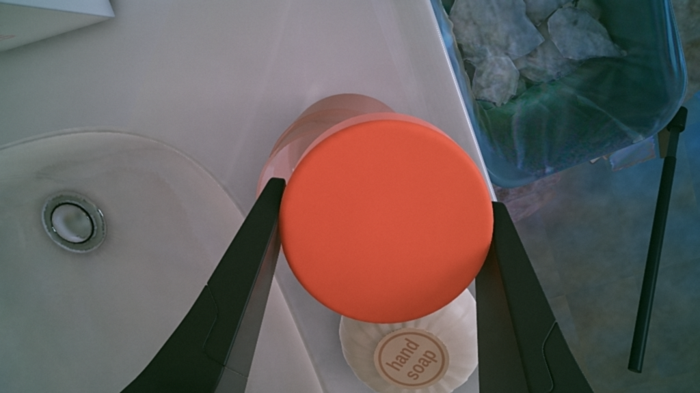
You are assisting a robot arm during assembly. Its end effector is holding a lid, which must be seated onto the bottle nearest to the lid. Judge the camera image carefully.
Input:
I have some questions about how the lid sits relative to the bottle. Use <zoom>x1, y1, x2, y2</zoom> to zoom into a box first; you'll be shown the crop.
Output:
<zoom>160, 3, 550, 393</zoom>
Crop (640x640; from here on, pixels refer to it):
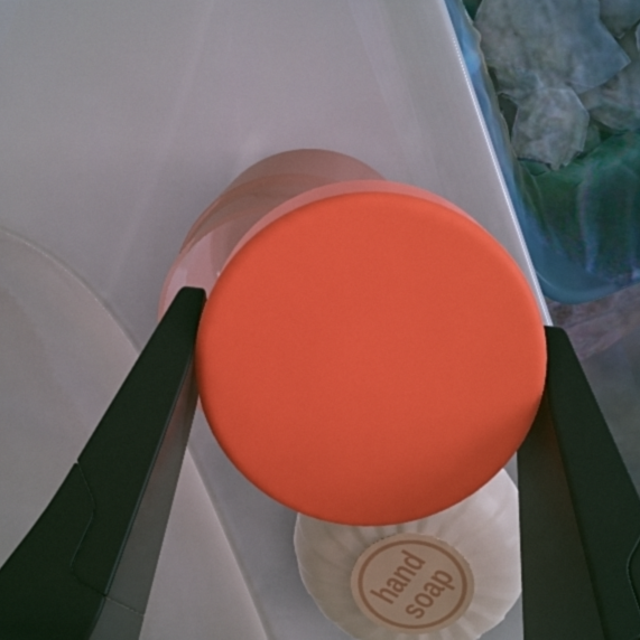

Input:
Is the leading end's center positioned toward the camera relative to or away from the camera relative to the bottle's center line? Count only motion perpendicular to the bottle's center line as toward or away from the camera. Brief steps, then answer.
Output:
Leading end at (365, 339), bottle at (284, 332)
Gap along the axis ≈ 6.5 mm
Pushed straight on, it lands at (366, 325)
Its miss has a component of 24.6 px toward the camera
Scale that way ≈ 4.98 px/mm
Offset = 24.6 / 4.98 = 4.9 mm
Answer: Toward

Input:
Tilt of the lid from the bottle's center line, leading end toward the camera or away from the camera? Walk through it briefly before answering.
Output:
If it were straight, the lid would be seen about 22° from end-on
It's seen about 16° from end-on
Its back end leans 22 - 16 = 6° toward the camera, so its leading end points away from the camera
Answer: Away

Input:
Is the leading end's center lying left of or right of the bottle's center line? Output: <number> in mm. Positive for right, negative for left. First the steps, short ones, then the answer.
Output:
Leading end at (365, 339), bottle at (284, 332)
Gap along the axis ≈ 6.5 mm
Pushed straight on, it lands at (366, 325)
Its miss has a component of 78.4 px right
Scale that way ≈ 5.38 px/mm
Offset = 78.4 / 5.38 = 14.6 mm
Answer: 14.6
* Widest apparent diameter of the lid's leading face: 317 px
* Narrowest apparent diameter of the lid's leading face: 302 px
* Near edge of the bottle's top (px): (310, 207)
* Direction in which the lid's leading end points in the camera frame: [0.02, -0.25, 0.97]
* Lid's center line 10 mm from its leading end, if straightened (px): (362, 361)
